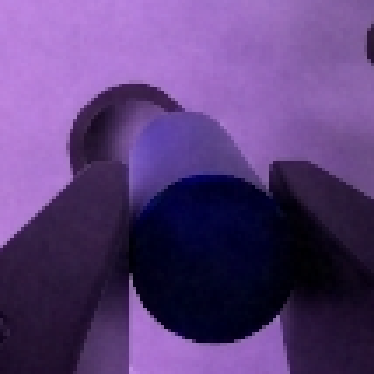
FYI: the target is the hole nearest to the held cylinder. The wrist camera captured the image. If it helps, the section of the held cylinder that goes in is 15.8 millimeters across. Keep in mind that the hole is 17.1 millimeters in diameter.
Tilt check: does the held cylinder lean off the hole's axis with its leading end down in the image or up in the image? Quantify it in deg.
4.9 degrees down
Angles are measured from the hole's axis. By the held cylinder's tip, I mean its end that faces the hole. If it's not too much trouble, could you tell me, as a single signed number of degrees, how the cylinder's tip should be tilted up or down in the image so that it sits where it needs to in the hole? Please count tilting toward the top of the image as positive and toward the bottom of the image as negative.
+4.9°
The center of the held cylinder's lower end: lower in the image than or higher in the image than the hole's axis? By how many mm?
3.6 mm higher
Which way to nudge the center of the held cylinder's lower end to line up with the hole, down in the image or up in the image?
Down
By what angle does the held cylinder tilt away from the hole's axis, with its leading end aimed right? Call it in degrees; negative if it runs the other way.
4.2
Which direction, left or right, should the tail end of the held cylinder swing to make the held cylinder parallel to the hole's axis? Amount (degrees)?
4.2 degrees right
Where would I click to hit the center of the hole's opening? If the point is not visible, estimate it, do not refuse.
[133, 149]
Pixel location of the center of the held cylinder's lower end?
[184, 165]
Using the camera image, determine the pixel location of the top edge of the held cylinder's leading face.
[184, 110]
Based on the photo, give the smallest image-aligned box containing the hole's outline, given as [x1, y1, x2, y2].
[82, 99, 183, 200]
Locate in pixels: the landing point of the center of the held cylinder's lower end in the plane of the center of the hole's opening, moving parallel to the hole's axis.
[166, 128]
